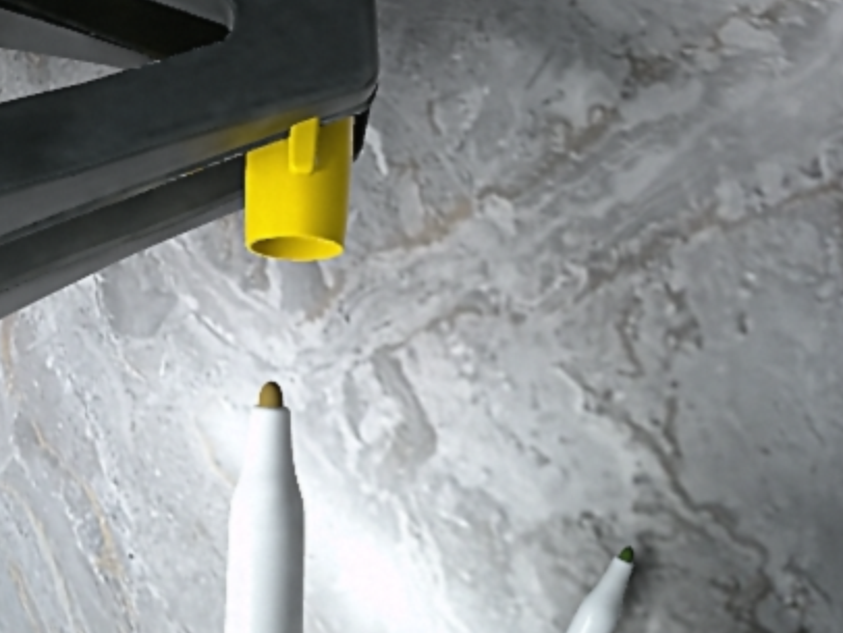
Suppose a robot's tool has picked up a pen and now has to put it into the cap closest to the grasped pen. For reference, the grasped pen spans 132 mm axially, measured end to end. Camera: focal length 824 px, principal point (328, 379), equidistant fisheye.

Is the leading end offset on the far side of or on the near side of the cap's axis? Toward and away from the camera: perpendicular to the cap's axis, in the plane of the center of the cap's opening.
Near side
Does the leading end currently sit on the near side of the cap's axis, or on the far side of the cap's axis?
Near side
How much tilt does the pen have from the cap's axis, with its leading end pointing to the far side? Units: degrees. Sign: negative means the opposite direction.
-9
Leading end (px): (271, 380)
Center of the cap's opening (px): (295, 248)
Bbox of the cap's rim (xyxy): [251, 237, 338, 259]
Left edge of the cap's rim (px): (251, 247)
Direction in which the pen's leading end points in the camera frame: [0.04, -1.00, -0.06]
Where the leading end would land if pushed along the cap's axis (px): (278, 240)
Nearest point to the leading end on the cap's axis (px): (289, 384)
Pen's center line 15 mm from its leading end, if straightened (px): (266, 526)
